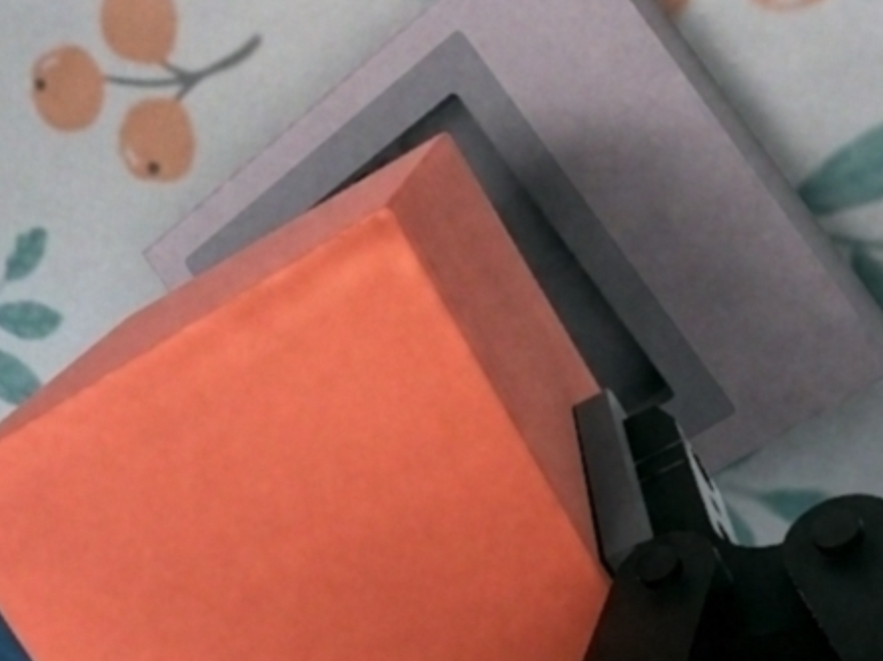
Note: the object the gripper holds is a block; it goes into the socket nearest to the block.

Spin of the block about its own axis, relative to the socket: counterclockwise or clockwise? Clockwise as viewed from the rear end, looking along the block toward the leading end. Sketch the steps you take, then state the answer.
Across its leading end, its midline runs from (273, 231) to (491, 575)
Matched to the socket, that would run from (251, 246) to (514, 562)
So it's rolled about 8° clockwise
Final answer: clockwise

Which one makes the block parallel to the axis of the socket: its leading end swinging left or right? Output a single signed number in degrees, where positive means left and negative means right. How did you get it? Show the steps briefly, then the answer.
Leading end at (386, 408)
50 mm back along its center line: (332, 550)
If it were straight, that would be at (242, 544)
The difference has a component of 86.1 px right
At about 6.98 px/mm, that's 86.1 / 6.98 = 12.3 mm
Its rear end leans asin(12.3 / 50) = 14° that way, so its leading end points left
Final answer: -14

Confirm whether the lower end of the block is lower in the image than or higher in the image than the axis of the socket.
higher
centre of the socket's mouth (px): (435, 335)
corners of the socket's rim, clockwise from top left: (221, 279), (454, 90), (678, 398), (419, 551)
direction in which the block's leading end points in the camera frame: [0.09, -0.26, 0.96]
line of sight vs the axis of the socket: 27°
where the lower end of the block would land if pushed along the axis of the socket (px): (467, 331)
